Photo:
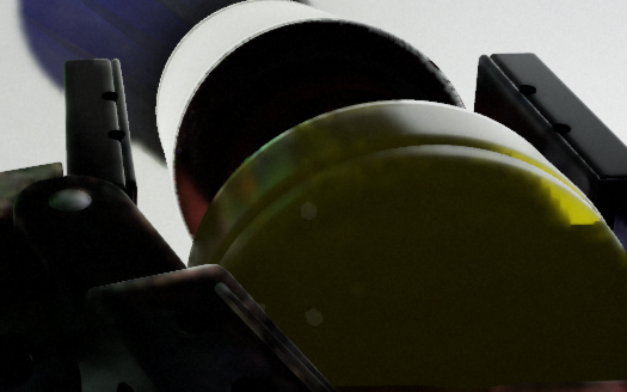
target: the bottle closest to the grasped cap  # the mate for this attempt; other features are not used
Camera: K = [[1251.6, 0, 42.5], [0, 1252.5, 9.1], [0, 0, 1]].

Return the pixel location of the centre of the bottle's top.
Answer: (353, 200)
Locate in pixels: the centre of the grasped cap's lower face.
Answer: (384, 283)
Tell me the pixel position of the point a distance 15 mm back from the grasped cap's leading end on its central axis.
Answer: (428, 374)
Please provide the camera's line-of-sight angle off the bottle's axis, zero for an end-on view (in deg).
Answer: 16°
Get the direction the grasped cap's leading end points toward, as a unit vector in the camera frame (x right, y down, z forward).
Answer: [0.00, -0.32, 0.95]
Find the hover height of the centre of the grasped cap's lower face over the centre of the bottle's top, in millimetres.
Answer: 57.6 mm
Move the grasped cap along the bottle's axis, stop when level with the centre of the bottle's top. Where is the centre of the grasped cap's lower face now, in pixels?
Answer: (298, 177)
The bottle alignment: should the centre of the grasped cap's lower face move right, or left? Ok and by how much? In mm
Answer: Right, 7.9 mm
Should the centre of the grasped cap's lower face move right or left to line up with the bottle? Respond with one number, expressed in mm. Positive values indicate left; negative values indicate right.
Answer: -7.9
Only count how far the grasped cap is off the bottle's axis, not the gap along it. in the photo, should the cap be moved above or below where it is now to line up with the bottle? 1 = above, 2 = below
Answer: 2
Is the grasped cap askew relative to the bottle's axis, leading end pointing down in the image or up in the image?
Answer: Up
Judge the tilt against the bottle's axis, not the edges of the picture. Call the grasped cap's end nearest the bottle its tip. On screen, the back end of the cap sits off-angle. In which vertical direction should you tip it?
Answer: Up
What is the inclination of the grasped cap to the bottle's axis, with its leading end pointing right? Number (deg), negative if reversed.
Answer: -3
